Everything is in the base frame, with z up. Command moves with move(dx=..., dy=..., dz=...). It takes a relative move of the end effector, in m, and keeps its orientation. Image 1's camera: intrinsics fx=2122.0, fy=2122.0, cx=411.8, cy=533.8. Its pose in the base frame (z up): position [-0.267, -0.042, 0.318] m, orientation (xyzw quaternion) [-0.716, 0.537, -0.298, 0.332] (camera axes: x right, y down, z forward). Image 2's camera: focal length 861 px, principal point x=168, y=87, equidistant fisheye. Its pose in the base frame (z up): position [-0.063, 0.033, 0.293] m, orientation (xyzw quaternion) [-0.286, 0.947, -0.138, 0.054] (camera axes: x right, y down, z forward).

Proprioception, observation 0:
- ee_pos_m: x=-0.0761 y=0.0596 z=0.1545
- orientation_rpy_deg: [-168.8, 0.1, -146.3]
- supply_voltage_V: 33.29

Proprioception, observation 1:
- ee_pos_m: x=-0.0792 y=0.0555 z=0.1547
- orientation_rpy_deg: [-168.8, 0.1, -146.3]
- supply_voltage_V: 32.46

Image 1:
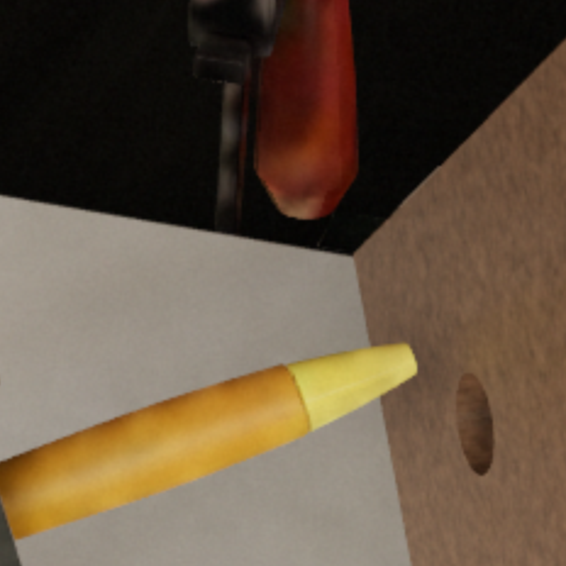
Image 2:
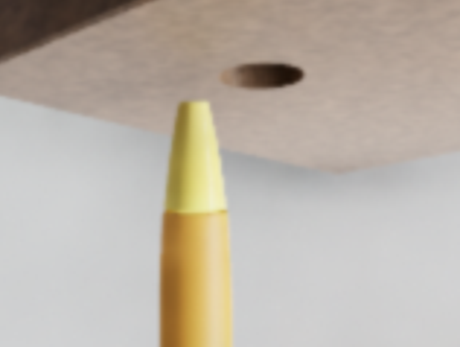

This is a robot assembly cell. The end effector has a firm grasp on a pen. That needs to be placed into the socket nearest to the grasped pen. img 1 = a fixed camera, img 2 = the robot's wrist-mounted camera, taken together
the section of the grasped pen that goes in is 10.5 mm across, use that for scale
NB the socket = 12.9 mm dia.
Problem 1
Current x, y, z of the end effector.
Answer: x=-0.0792 y=0.0555 z=0.1547
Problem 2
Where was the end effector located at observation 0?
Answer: x=-0.0761 y=0.0596 z=0.1545
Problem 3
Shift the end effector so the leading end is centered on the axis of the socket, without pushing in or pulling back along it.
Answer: move(dx=-0.0085, dy=-0.0057, dz=-0.0041)
